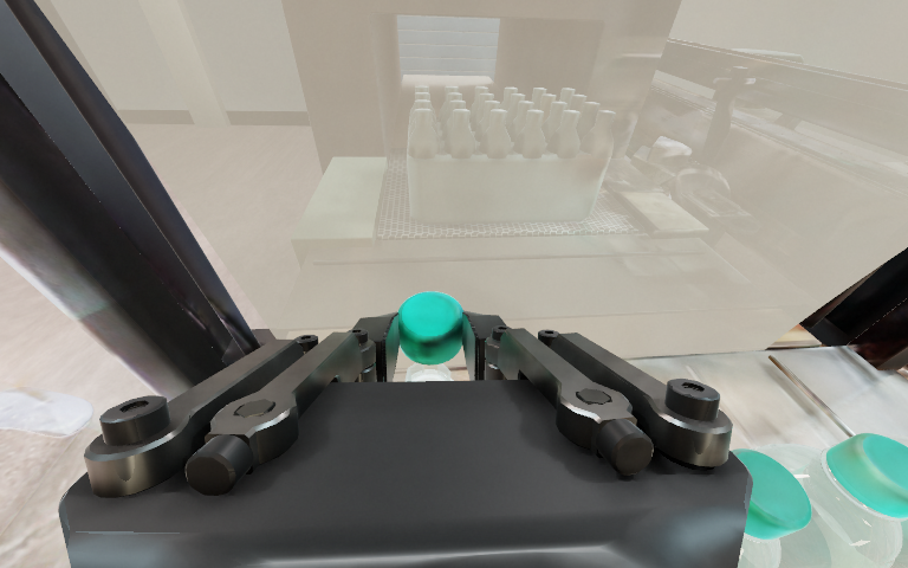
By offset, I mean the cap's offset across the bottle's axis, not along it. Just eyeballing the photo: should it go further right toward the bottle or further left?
It should go further left.
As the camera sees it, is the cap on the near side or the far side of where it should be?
the far side
